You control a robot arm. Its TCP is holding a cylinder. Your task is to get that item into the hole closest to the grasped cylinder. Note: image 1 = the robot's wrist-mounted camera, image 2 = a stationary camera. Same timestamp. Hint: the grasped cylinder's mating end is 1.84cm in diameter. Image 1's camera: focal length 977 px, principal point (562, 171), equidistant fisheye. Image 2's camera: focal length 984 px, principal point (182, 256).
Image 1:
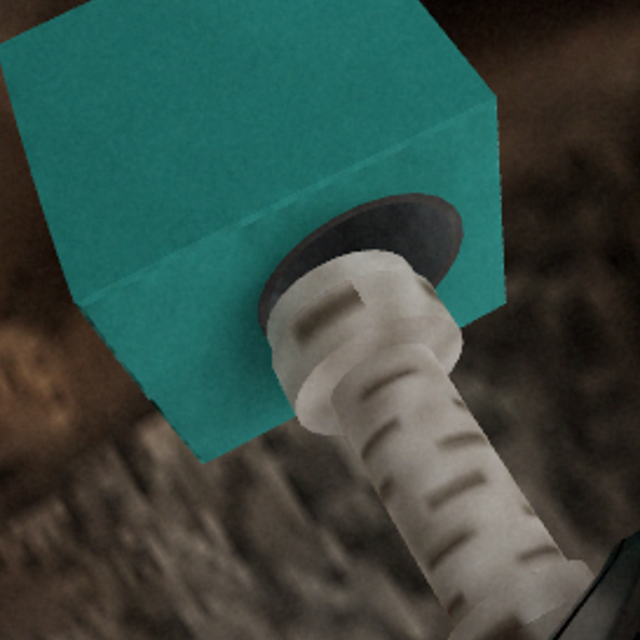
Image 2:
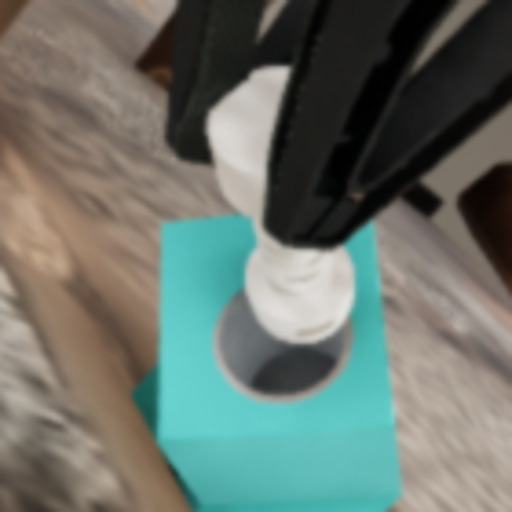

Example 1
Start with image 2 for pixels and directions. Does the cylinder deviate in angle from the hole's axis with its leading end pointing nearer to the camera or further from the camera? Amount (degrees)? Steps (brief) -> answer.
If it were straight, the cylinder would be seen about 28° from end-on
It's seen about 29° from end-on
Its tail end leans 29 - 28 = 1° further from the camera, so its leading end points nearer to the camera
Final answer: 1 degree nearer
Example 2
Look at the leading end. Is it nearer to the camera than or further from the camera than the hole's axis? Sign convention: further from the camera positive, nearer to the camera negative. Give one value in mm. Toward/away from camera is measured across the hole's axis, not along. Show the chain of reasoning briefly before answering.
Image 2: leading end at (302, 302), hole at (281, 336)
Image 1: leading end at (339, 304), hole at (363, 277)
Let g be the gap along the axis, d the offset away from image 2's camera, and s the offset to the right in image 2
s ≈ 5.3 mm
In image 2 it looks 4.8 mm out along the axis: 0.44 g + 0.9 d - 0.03 s = 4.8
In image 1 it looks 1.1 mm out along the axis: 0.86 g + 0.03 d - 0.52 s = 1.1
Solving: g = 4.4 mm, d = 3.4 mm
Final answer: 3.4
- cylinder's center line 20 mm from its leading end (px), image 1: (427, 458)
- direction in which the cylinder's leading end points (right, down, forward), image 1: [-0.53, -0.66, 0.54]
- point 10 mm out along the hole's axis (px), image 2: (274, 312)
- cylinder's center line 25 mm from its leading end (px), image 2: (291, 226)
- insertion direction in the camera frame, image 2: [0.22, 0.49, 0.84]
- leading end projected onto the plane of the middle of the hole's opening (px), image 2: (305, 313)
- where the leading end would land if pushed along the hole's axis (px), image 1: (321, 273)
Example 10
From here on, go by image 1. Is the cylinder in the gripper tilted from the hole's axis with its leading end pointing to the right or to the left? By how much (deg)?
1 degree right
